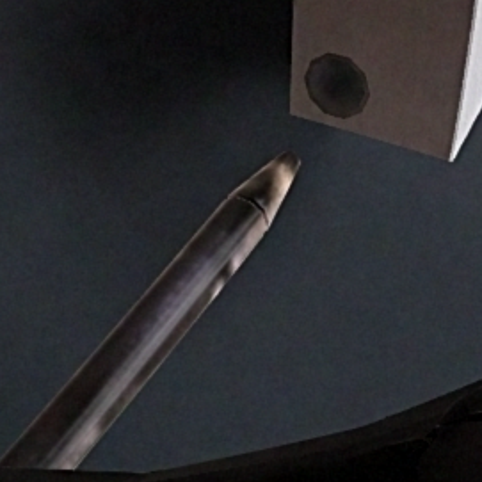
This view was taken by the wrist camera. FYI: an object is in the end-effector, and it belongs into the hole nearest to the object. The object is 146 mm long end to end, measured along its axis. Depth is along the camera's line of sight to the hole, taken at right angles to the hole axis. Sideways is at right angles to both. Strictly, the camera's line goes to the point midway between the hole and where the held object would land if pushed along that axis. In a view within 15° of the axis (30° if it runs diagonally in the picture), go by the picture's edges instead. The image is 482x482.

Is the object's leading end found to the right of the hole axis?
Yes
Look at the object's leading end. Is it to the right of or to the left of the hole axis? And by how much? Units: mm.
3.4 mm right
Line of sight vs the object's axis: 49.7°
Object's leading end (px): x=292, y=158
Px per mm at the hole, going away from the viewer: 3.6
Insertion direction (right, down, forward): [0.58, -0.55, 0.61]
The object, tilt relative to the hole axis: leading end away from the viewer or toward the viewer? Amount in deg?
10.0° toward
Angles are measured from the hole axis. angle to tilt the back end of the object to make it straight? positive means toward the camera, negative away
+10.0°
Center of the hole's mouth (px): x=336, y=86
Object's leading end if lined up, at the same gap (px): x=279, y=146
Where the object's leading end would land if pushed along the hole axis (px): x=347, y=96
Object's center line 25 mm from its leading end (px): x=225, y=240
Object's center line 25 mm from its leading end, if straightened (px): x=231, y=225
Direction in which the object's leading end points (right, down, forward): [0.60, -0.65, 0.46]
